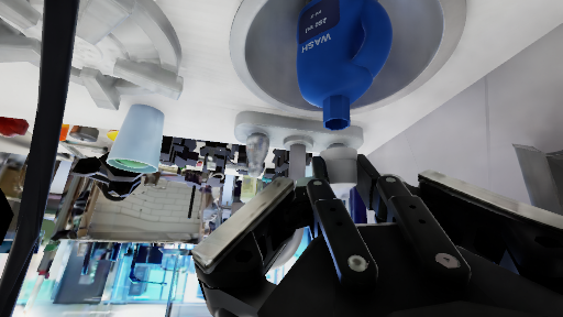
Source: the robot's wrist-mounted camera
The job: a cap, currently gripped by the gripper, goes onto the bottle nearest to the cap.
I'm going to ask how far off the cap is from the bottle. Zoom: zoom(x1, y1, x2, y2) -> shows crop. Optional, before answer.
zoom(290, 90, 410, 210)
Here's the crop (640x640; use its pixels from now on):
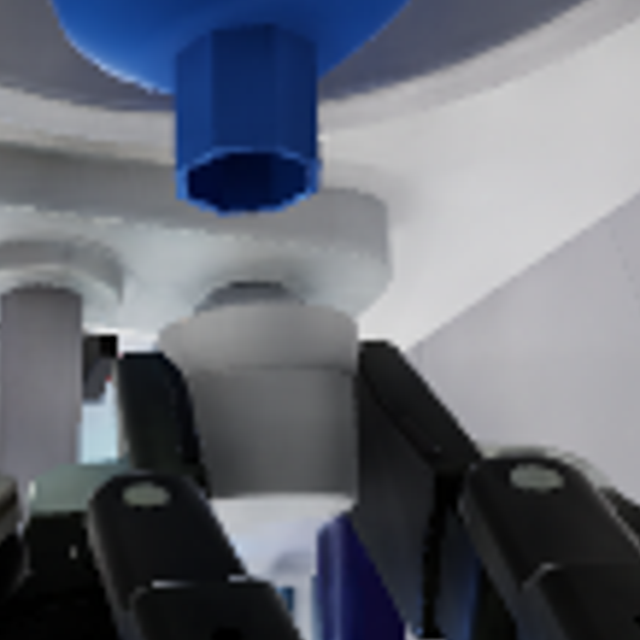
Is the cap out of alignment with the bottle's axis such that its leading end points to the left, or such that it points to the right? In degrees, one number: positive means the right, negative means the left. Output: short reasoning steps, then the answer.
Leading end at (254,332)
20 mm back along its center line: (267,486)
If it were straight, that would be at (259,483)
The difference has a component of 7.5 px to the right
At about 8.32 px/mm, that's 7.5 / 8.32 = 0.9 mm
Its rear end leans asin(0.9 / 20) = 3° that way, so its leading end points to the left
=> -3
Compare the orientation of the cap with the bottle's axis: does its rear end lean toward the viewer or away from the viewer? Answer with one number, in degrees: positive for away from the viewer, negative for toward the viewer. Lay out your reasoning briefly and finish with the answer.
If it were straight, the cap would be seen about 68° from end-on
It's seen about 73° from end-on
Its rear end leans 73 - 68 = 5° away from the viewer, so its leading end points toward the viewer
=> 5
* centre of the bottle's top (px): (247,182)
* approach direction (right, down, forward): [0.05, -0.93, 0.35]
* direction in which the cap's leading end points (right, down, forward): [-0.02, -0.96, 0.27]
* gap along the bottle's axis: 21.6 mm
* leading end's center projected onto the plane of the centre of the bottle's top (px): (249,183)
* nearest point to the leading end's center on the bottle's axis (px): (252,332)
